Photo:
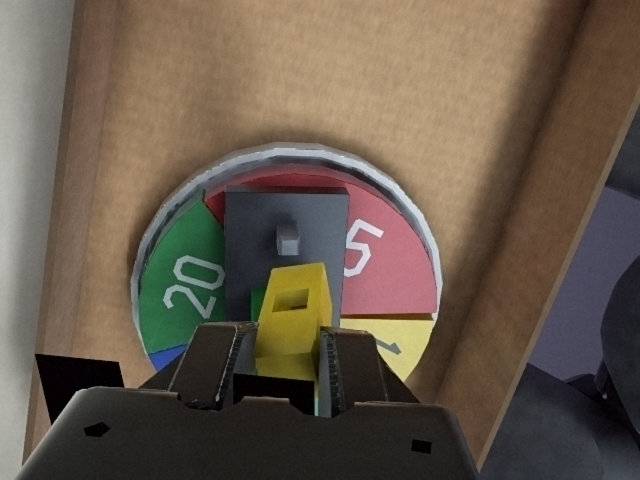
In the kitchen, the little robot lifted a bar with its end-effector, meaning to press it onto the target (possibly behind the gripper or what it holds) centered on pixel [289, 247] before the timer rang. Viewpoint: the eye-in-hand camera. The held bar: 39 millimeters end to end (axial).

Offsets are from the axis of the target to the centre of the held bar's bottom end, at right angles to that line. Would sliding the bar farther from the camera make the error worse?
Yes
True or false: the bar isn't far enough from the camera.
False
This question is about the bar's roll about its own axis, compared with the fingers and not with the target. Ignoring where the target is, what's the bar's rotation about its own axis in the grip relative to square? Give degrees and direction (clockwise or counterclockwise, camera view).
13° counterclockwise
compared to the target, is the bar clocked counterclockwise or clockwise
counterclockwise
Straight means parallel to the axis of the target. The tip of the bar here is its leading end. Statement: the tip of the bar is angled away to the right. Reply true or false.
true
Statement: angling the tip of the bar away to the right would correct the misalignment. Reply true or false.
false
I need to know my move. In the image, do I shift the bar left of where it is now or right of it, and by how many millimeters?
Left of it, 1.4 mm
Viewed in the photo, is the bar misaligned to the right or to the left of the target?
Right
